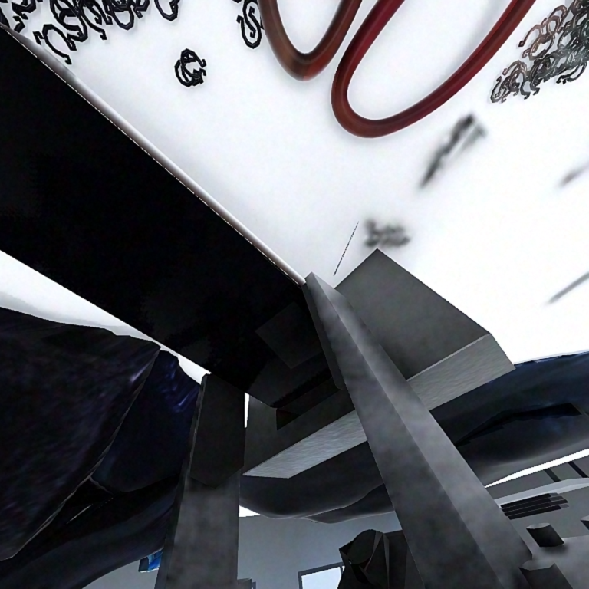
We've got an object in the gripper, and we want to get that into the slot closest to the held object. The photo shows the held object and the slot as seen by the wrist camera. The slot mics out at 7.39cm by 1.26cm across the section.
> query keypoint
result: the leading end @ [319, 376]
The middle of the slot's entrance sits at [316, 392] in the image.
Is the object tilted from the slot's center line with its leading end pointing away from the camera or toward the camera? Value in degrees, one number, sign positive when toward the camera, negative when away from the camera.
+6
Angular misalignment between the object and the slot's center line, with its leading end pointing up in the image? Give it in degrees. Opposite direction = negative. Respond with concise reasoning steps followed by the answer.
Leading end at [319, 376]
50 mm back along its center line: [249, 327]
If it were straight, that would be at [243, 344]
The difference has a component of 19.4 px up in the image
At about 2.18 px/mm, that's 19.4 / 2.18 = 8.9 mm
Its tail end leans asin(8.9 / 50) = 10° that way, so its leading end points down in the image
=> -10
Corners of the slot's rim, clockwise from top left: [275, 409], [362, 346], [373, 368], [276, 430]
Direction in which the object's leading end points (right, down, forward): [0.74, 0.62, 0.28]
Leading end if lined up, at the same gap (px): [313, 391]
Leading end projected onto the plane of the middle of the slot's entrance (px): [321, 377]
